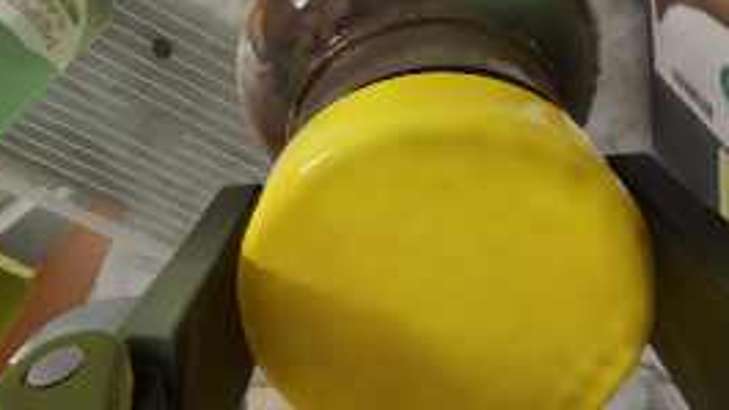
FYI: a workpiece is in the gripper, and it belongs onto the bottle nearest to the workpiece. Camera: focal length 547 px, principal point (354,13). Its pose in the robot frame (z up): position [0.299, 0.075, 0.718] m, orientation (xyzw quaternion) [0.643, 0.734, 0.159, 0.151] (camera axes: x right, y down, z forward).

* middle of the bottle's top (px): (433,193)
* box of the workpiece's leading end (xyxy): [258, 73, 619, 380]
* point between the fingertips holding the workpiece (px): (432,213)
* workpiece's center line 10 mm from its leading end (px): (441,286)
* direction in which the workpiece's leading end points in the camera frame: [0.05, -0.26, 0.96]
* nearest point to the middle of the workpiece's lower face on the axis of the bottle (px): (438,224)
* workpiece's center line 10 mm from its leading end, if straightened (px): (443,295)
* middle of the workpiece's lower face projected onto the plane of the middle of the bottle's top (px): (430,208)
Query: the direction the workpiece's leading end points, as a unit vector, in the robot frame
[0.17, 0.06, -0.98]
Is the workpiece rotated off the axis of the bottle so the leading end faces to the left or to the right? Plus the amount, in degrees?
0°
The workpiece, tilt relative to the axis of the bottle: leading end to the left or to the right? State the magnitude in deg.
0°
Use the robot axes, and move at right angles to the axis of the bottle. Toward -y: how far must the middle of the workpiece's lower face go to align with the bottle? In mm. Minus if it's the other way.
0.1
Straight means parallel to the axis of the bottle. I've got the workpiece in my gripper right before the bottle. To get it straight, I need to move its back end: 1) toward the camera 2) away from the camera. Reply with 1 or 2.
2
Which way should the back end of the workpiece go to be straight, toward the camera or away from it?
Away from the camera, by 10°.
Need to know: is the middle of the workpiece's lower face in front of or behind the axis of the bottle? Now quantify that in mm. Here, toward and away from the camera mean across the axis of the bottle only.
behind, 3.1 mm
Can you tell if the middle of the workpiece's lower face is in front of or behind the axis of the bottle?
behind
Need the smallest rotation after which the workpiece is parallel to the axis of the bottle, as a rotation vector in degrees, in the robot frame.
[-3, 10, 0]
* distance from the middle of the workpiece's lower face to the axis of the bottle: 3.3 mm
